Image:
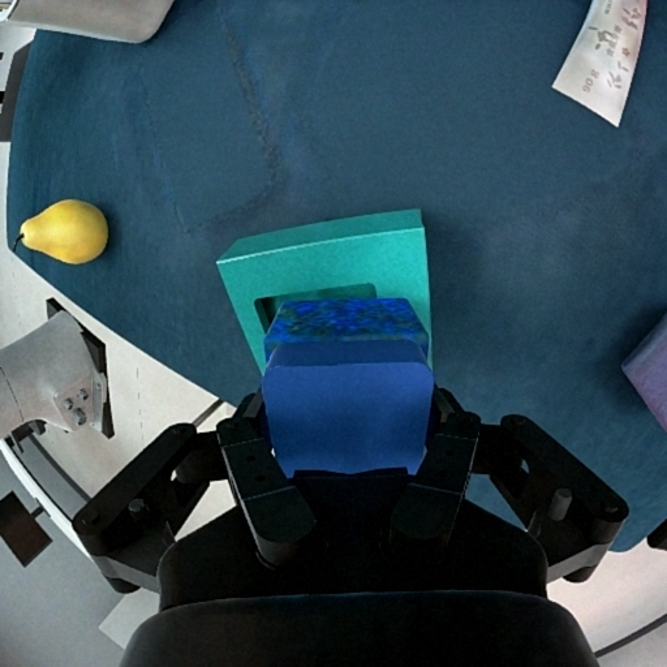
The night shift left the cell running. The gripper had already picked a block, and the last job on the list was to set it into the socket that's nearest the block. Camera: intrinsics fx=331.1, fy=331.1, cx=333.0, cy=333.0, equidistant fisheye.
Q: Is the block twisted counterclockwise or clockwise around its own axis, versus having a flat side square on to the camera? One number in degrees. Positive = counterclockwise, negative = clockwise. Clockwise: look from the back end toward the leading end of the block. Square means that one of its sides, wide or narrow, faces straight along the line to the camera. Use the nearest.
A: -1
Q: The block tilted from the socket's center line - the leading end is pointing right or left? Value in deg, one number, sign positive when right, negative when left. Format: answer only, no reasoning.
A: -3
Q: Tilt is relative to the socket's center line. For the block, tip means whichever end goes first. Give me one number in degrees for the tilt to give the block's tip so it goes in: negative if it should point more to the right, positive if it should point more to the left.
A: -3°
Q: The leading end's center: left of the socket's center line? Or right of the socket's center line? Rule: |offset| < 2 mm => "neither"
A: right
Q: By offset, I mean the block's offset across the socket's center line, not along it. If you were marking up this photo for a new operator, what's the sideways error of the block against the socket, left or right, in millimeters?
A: Right, 13 mm
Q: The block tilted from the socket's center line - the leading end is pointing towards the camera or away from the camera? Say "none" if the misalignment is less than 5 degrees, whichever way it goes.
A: away
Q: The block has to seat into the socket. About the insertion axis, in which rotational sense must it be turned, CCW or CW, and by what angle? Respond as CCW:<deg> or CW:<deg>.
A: CCW:9
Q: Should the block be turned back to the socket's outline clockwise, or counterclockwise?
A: counterclockwise
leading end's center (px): (346, 357)
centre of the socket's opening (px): (324, 341)
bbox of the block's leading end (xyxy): [280, 297, 410, 406]
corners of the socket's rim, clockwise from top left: (252, 299), (374, 282), (388, 378), (286, 386)
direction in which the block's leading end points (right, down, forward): [0.02, -0.41, 0.91]
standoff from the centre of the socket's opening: 11 mm
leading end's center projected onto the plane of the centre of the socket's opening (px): (347, 344)
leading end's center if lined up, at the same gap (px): (321, 354)
